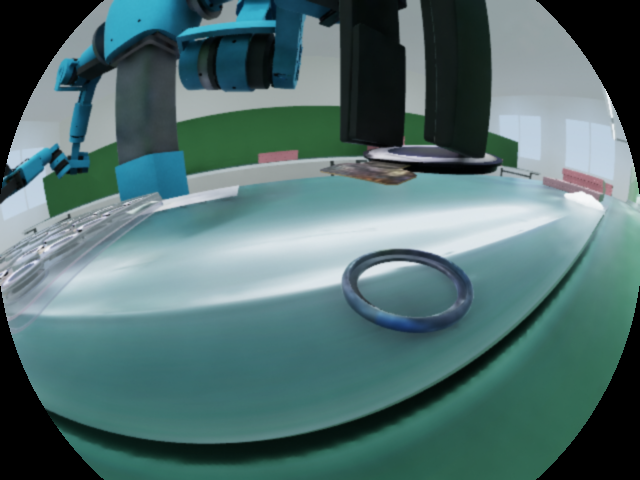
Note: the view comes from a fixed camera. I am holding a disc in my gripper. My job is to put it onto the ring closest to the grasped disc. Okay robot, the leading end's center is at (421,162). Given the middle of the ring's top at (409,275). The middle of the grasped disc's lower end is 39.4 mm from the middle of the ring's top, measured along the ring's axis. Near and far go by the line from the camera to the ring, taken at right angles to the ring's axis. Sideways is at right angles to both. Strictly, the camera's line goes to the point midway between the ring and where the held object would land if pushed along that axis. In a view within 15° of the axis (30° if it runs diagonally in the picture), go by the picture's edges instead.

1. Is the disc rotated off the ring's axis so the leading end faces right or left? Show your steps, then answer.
Leading end at (421,162)
10 mm back along its center line: (419,127)
If it were straight, that would be at (420,128)
The difference has a component of 1.2 px left
At about 3.5 px/mm, that's 1.2 / 3.5 = 0.3 mm
Its top leans asin(0.3 / 10) = 2° that way, so its leading end points right
=> Right

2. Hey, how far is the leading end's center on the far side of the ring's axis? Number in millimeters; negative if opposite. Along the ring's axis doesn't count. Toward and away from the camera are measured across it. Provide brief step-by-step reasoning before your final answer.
Leading end at (421,162), ring at (409,275)
Gap along the axis ≈ 39.4 mm
Pushed straight on, it lands at (409,281)
Its miss has a component of 6.1 px towards the camera
Scale that way ≈ 1.48 px/mm
Offset = 6.1 / 1.48 = 4.1 mm
=> -4.1

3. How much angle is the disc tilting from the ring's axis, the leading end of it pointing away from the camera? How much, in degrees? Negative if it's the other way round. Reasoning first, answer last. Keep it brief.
If it were straight, the disc would be seen about 88° from end-on
It's seen about 81° from end-on
Its top leans 88 - 81 = 7° towards the camera, so its leading end points away from the camera
=> 7
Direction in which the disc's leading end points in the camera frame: [0.14, 0.87, 0.47]
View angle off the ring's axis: 59°
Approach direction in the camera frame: [0.05, 0.92, 0.38]
